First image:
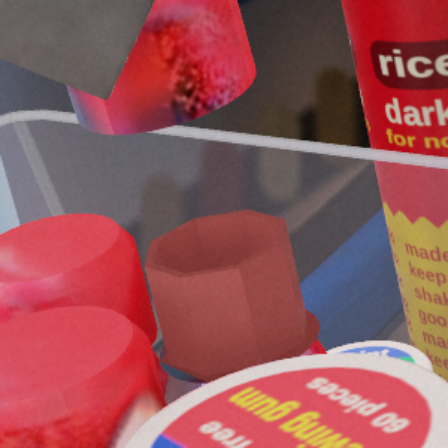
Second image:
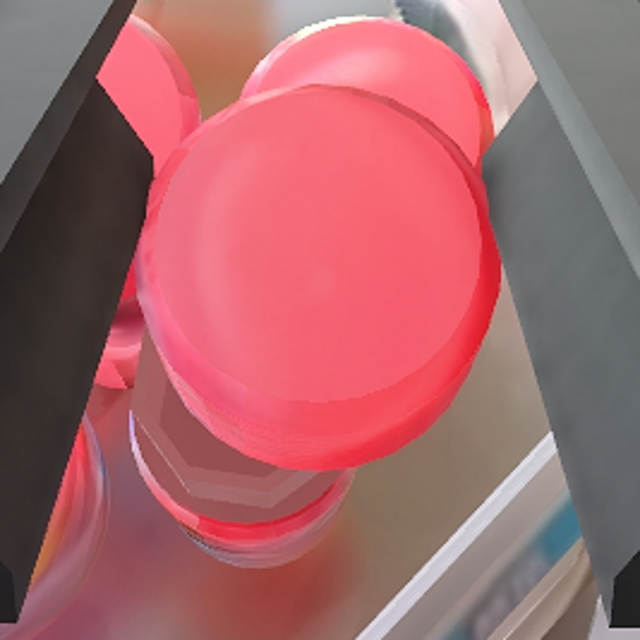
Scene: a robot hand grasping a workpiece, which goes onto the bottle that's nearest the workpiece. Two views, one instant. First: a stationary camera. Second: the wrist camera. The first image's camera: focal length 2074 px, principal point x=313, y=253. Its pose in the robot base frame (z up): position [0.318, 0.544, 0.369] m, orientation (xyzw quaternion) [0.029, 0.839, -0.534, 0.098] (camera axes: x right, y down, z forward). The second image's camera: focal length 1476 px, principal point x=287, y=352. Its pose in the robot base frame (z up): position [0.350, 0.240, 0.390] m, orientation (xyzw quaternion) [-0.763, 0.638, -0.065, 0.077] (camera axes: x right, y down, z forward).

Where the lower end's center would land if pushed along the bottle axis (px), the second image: x=312, y=361
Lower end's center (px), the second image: x=317, y=311
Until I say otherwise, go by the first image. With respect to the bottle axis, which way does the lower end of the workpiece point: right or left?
Right
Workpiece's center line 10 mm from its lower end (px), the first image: x=149, y=37
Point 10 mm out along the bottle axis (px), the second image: x=238, y=362
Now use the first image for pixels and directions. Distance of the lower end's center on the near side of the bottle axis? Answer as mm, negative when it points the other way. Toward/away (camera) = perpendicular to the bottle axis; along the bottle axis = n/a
-7
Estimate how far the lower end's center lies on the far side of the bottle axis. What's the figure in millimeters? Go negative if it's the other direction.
7
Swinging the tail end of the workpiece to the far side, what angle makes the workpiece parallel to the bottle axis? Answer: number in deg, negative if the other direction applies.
1
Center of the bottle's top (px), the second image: x=241, y=381
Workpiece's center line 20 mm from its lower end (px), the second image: x=317, y=240
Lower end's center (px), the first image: x=167, y=95
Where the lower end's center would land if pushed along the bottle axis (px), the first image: x=199, y=227
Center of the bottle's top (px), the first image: x=215, y=242
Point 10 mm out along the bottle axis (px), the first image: x=201, y=185
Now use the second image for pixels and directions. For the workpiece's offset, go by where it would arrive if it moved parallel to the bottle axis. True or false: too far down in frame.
False
